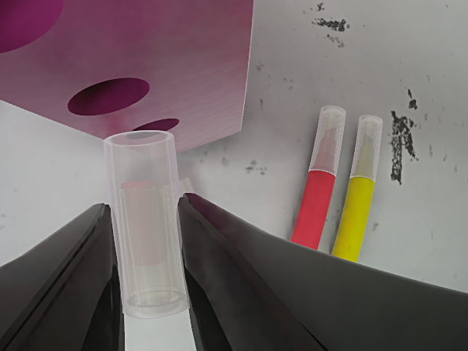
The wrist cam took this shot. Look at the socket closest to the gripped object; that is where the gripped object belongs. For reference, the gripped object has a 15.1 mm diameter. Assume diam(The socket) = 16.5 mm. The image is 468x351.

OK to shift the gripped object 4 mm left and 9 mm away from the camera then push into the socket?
Not yet. That move goes the wrong way. Tilt the gripped object's rear end 11° right, pivoting on its leading end. Move the gripped object 4 mm left and 9 mm toward the camera. Then push it straight in.
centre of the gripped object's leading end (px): (138, 138)
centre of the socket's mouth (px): (109, 98)
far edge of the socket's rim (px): (113, 111)
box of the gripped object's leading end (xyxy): [103, 129, 173, 146]
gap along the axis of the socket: 7 mm
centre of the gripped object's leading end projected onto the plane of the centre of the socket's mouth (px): (129, 107)
